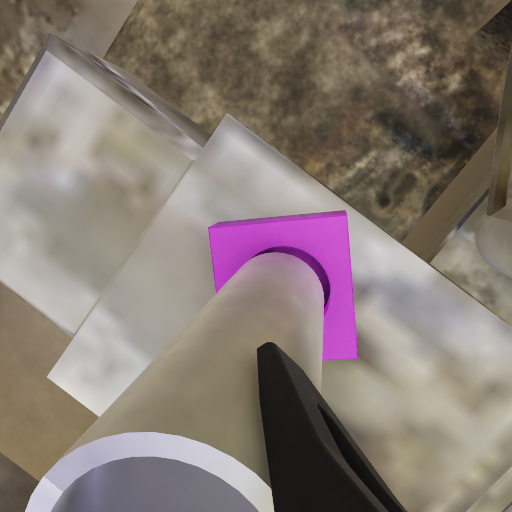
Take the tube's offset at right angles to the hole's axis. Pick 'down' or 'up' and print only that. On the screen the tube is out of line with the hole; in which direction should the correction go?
up

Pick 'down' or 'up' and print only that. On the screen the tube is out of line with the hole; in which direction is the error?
down

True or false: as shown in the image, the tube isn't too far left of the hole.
False

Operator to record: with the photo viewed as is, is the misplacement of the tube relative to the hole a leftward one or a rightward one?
Leftward
